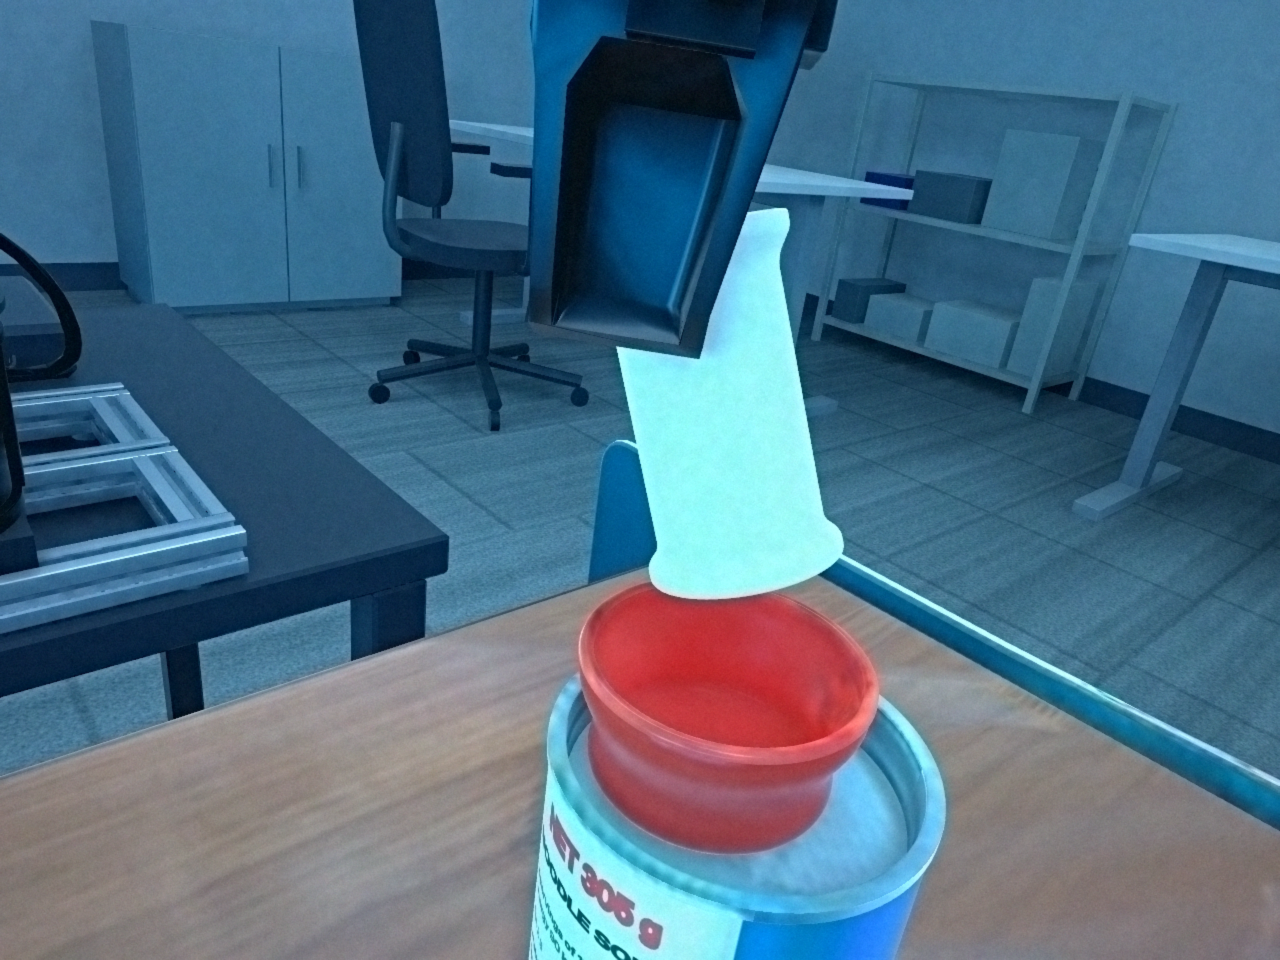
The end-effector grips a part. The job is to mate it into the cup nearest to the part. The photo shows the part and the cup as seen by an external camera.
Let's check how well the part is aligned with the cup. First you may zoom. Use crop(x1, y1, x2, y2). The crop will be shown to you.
crop(470, 270, 1130, 930)
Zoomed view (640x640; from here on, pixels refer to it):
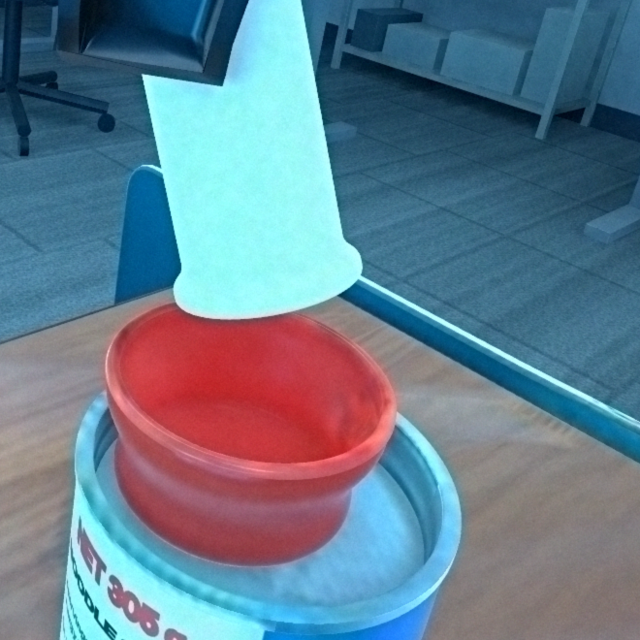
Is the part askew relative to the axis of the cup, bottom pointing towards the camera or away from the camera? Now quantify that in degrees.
7° towards
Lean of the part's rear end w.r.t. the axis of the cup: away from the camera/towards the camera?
Away
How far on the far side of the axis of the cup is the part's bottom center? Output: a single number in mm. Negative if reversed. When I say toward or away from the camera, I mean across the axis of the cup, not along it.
0.1
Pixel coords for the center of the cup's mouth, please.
(250, 370)
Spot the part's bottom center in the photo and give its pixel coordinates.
(267, 283)
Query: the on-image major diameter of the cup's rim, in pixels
266
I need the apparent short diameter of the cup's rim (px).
150
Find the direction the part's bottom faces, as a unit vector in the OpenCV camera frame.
[0.21, 0.96, 0.21]
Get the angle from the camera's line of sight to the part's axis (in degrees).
71
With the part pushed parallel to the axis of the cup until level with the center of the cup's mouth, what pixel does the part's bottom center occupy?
(250, 370)
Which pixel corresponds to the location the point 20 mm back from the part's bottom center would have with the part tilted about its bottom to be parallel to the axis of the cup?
(291, 164)
